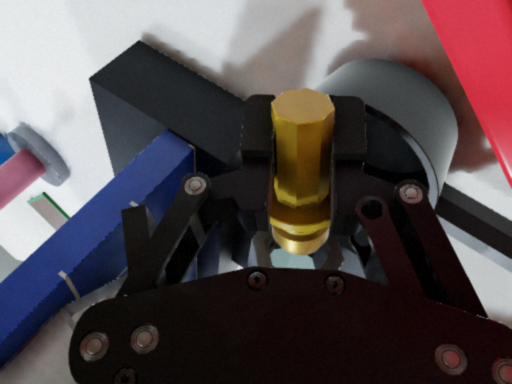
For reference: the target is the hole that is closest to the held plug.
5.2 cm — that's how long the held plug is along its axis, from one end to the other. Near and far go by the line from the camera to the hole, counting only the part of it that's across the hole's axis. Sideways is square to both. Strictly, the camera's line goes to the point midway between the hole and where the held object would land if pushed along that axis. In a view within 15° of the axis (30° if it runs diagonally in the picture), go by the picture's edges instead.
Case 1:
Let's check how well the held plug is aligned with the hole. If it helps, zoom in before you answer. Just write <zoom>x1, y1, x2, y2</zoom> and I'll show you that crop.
<zoom>90, 40, 390, 340</zoom>
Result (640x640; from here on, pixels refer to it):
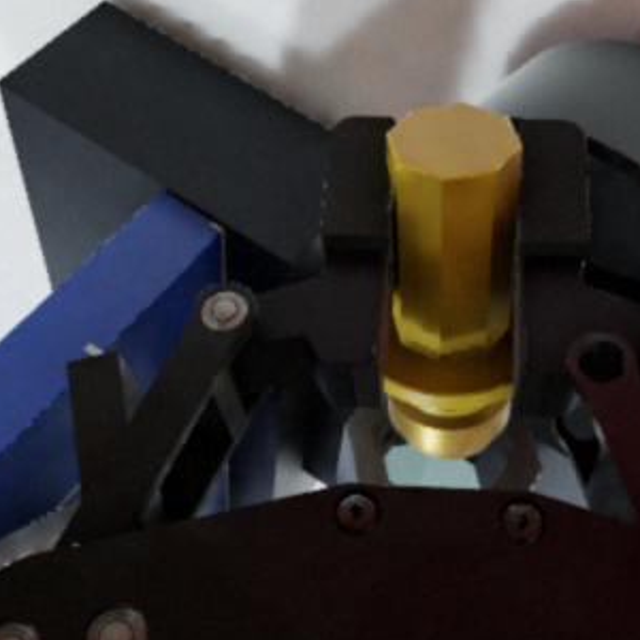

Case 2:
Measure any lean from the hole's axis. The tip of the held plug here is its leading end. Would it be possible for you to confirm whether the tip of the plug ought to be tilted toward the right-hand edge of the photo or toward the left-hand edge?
It ought to be tilted toward the left-hand edge.

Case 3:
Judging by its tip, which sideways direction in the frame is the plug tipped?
Right

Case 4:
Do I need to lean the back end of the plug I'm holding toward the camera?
Yes.

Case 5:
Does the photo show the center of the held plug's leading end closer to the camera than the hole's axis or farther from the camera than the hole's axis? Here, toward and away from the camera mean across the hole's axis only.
Farther

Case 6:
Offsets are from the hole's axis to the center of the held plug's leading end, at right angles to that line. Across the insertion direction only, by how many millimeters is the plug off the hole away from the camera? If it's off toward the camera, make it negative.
+2 mm

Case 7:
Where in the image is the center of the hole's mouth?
(444, 445)

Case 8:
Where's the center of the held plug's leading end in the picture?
(448, 422)

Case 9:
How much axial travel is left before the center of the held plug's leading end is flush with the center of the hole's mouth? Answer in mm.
4 mm

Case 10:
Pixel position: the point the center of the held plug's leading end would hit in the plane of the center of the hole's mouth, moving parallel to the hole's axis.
(444, 433)

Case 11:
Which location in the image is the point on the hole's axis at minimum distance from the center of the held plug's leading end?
(448, 434)

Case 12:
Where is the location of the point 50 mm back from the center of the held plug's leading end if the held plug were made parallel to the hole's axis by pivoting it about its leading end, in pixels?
(524, 219)
